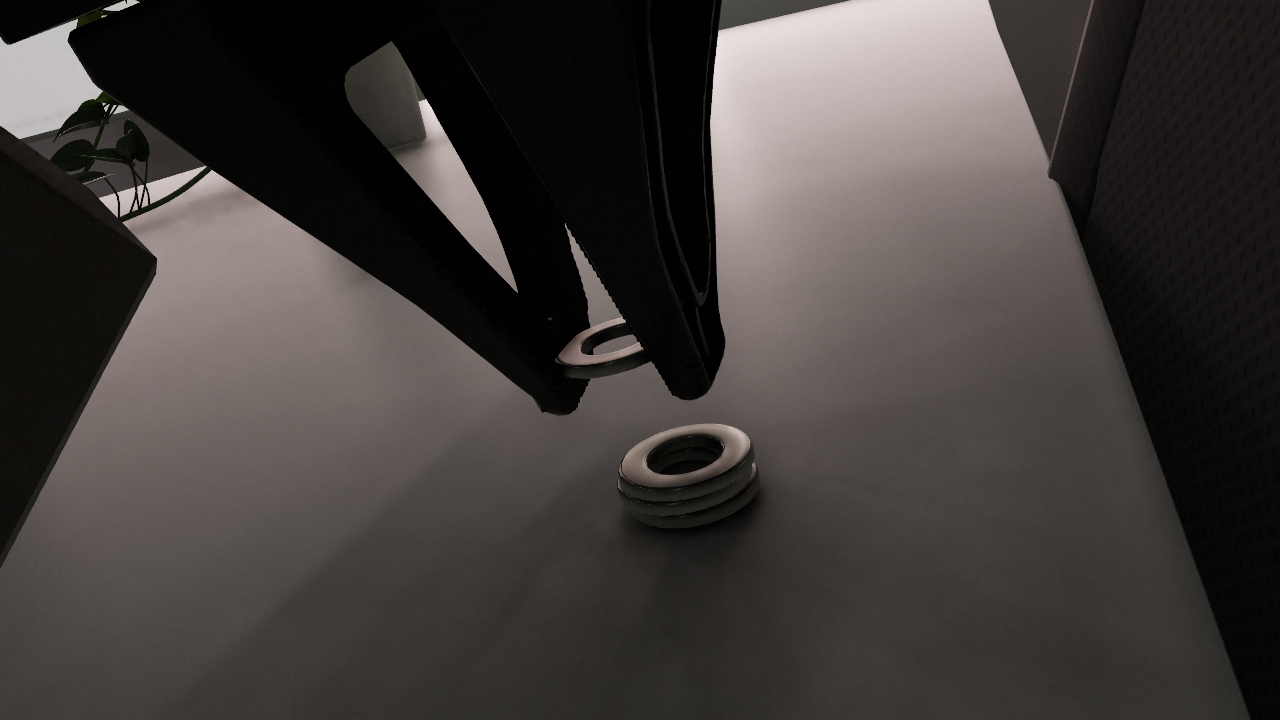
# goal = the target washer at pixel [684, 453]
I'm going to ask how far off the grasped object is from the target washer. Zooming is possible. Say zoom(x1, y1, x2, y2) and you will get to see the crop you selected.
zoom(500, 240, 890, 630)
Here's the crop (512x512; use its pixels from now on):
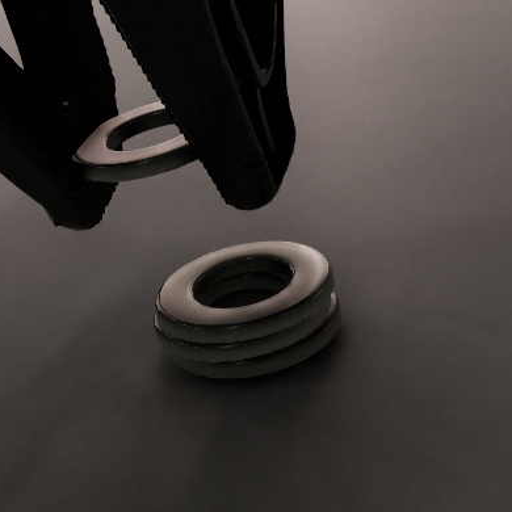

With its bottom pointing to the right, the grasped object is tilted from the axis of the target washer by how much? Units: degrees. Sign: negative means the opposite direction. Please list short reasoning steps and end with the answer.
Bottom at (156, 143)
10 mm back along its center line: (131, 62)
If it were straight, that would be at (136, 61)
The difference has a component of 5.1 px to the left
At about 9.0 px/mm, that's 5.1 / 9.0 = 0.6 mm
Its back end leans asin(0.6 / 10) = 3° that way, so its bottom points to the right
=> 3

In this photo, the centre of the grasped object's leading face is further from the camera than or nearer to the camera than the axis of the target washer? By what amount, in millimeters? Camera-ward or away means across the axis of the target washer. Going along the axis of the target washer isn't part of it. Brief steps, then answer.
Bottom at (156, 143), target washer at (241, 280)
Gap along the axis ≈ 13.2 mm
Pushed straight on, it lands at (182, 246)
Its miss has a component of 46.3 px further from the camera
Scale that way ≈ 3.81 px/mm
Offset = 46.3 / 3.81 = 12.2 mm
=> further, 12.2 mm
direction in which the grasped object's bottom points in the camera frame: [0.28, 0.90, 0.34]
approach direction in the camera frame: [0.22, 0.91, 0.35]
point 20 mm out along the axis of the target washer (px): (201, 109)
